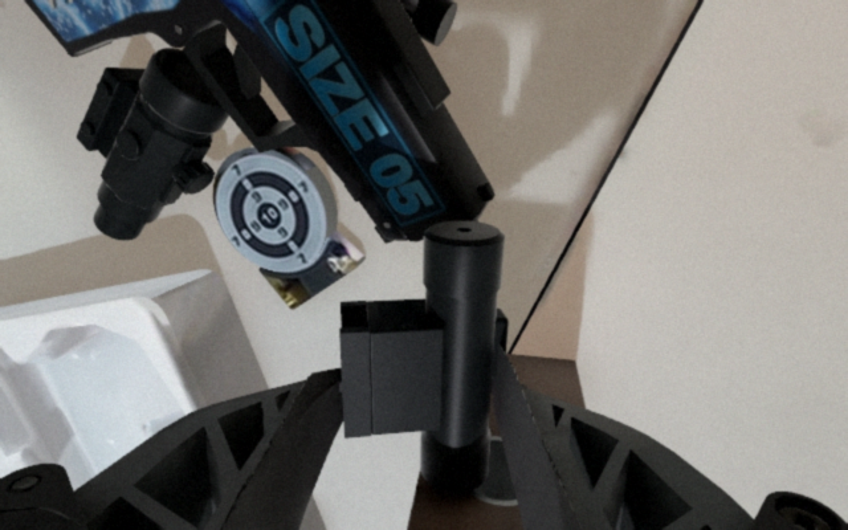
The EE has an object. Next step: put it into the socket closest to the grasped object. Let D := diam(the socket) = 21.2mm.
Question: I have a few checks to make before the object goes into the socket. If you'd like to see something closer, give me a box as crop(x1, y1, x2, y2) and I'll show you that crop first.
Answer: crop(270, 140, 660, 530)
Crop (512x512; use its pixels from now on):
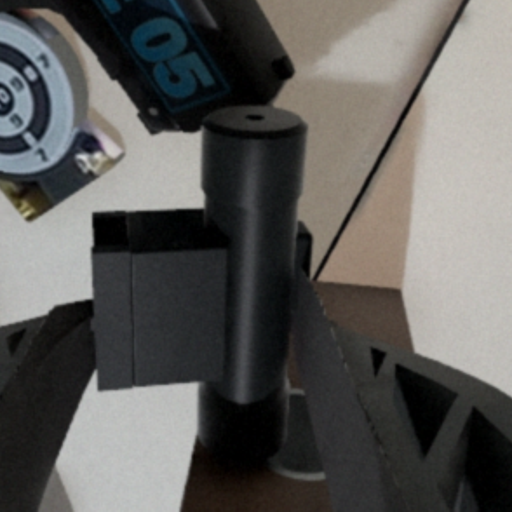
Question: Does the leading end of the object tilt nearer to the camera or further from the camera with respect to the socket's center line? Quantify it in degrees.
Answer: nearer, 2°
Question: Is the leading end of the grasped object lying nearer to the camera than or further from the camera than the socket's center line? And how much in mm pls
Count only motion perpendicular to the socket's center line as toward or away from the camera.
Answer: nearer, 4 mm
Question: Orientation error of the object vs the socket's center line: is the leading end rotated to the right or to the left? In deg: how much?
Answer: 0°
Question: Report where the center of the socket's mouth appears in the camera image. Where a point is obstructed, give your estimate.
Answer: [300, 430]
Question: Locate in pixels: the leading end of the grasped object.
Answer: [241, 433]
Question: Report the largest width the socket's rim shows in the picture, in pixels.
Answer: 109 px
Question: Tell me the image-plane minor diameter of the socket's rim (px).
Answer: 77 px
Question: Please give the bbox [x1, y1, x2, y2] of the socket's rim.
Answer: [247, 393, 355, 473]
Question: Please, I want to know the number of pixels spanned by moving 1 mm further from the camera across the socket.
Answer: 3.7
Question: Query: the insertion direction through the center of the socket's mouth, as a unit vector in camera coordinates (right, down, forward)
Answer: [-0.02, 0.93, 0.37]
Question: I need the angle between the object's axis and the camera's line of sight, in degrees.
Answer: 48°
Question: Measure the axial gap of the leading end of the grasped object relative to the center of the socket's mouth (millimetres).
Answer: 1 mm
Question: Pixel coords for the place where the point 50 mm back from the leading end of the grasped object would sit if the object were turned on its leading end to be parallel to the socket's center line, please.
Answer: [253, 201]
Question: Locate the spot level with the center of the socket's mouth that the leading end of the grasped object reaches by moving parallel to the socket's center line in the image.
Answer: [241, 439]
